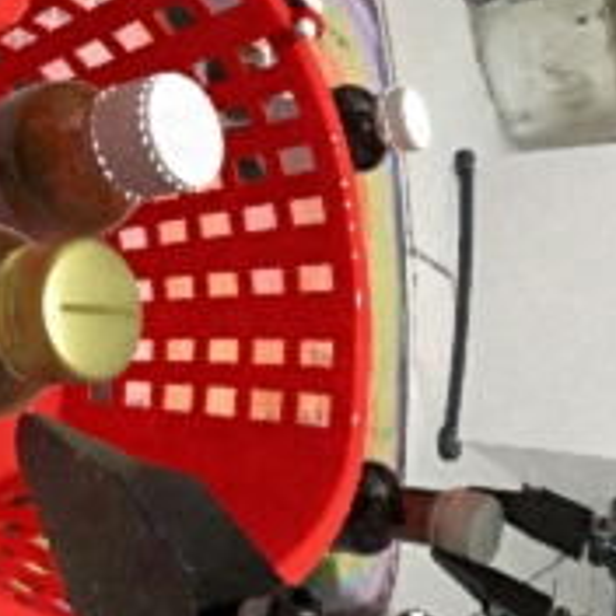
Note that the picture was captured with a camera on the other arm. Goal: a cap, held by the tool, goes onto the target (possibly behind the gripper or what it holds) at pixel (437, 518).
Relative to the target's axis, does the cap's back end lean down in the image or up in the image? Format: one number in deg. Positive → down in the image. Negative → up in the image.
5
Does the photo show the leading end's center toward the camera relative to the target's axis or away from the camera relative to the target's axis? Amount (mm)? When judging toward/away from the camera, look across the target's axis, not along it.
Can't tell exactly from this view: somewhere between 9.0 mm toward and 9.0 mm away. A closer look or another angle would help.
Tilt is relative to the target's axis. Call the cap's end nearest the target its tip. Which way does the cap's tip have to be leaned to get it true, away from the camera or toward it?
Toward
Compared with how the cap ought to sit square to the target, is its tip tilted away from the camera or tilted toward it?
Away from the camera
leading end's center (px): (447, 524)
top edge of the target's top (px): (440, 489)
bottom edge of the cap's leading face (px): (439, 561)
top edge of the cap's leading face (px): (454, 487)
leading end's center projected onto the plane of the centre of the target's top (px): (435, 522)
